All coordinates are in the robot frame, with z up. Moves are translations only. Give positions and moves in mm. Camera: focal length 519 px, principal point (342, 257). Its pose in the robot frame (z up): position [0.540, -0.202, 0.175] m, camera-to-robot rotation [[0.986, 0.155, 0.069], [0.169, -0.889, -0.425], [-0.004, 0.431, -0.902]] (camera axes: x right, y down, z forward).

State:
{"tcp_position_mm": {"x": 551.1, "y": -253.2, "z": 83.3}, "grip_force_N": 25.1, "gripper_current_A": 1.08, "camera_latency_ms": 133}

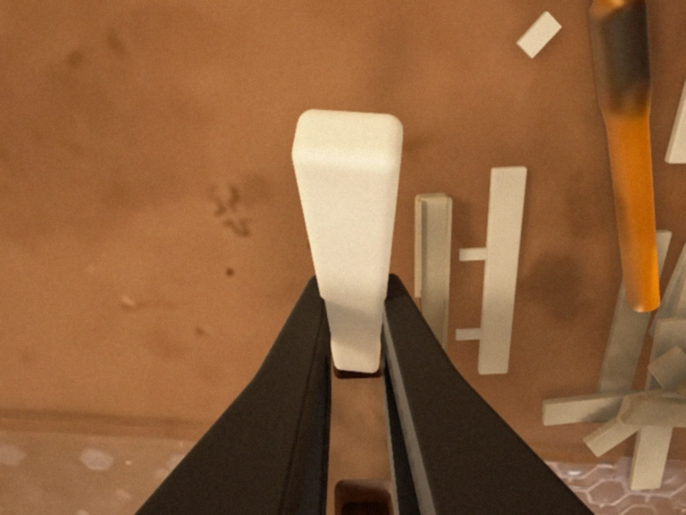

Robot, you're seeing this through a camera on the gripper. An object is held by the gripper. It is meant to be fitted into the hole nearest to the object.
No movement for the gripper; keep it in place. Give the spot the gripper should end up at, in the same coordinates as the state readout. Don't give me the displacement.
{"x": 551.1, "y": -253.2, "z": 83.3}
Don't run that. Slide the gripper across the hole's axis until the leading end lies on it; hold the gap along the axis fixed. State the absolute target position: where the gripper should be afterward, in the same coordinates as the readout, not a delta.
{"x": 551.5, "y": -253.3, "z": 83.5}
